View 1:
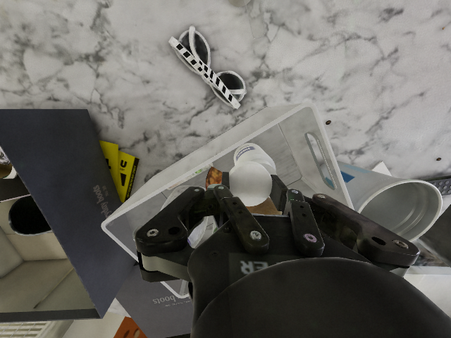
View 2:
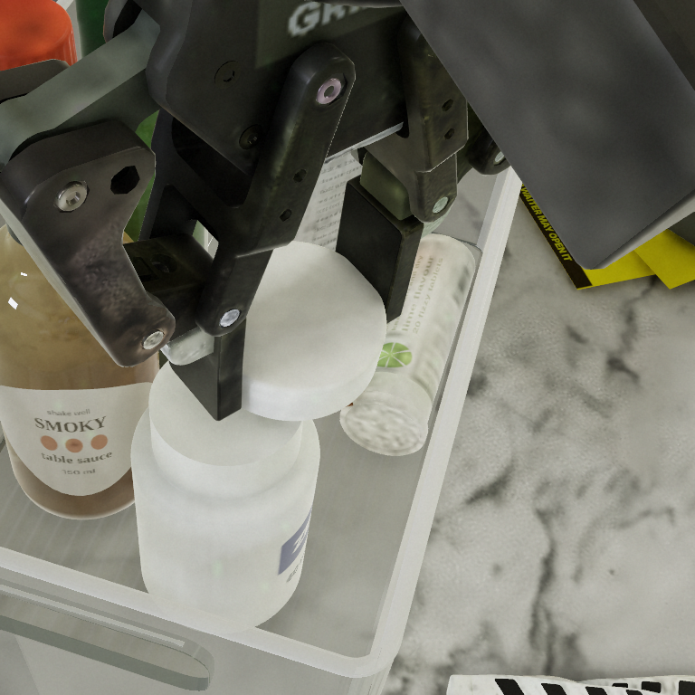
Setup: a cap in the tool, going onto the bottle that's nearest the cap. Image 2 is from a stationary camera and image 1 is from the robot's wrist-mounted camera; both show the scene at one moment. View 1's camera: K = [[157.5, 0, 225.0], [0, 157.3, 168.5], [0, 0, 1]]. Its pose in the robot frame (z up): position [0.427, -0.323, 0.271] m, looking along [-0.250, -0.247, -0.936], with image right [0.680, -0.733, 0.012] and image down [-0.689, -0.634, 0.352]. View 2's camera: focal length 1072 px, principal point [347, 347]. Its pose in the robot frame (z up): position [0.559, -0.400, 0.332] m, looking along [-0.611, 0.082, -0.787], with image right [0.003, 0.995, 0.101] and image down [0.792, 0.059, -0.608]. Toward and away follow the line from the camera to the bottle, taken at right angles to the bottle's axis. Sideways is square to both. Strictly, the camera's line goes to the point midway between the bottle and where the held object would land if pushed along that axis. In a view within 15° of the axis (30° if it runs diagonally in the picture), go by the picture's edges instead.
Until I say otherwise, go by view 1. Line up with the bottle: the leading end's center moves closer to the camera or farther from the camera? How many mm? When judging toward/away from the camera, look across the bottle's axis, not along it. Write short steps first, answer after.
View 1: leading end at [247, 181], bottle at [260, 179]
View 2: leading end at [288, 342], bottle at [227, 399]
Let g be the gap along the axis, d the offset away from view 1's camera, and s the offset to the right in view 1
s ≈ -13.7 mm
In view 1 it looks -3.5 mm out along the axis: 0.46 g + 0.88 d + 0.07 s = -3.5
In view 2 it looks 15.1 mm across the axis (right is positive): -0.91 d - 0.42 s = 15.1
Solving: g = 14.1 mm, d = -10.3 mm
Answer: 10.3 mm farther
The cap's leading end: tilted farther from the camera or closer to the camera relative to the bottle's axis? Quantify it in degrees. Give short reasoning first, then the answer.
If it were straight, the cap would be seen about 27° from end-on
It's seen about 22° from end-on
Its tail end leans 27 - 22 = 5° closer to the camera, so its leading end points farther from the camera
Answer: 5° farther
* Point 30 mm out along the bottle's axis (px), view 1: [266, 191]
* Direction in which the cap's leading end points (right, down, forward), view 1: [-0.01, -0.28, 0.96]
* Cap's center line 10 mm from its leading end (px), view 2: [292, 320]
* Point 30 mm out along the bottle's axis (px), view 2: [229, 327]
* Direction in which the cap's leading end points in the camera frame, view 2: [-0.15, 0.56, 0.82]
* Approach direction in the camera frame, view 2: [-0.10, 0.61, 0.79]
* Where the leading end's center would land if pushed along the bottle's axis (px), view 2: [285, 375]
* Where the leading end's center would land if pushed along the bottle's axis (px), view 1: [246, 176]
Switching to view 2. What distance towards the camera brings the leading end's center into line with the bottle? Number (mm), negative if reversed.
8.7
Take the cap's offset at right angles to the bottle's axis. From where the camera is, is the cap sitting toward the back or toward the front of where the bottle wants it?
back
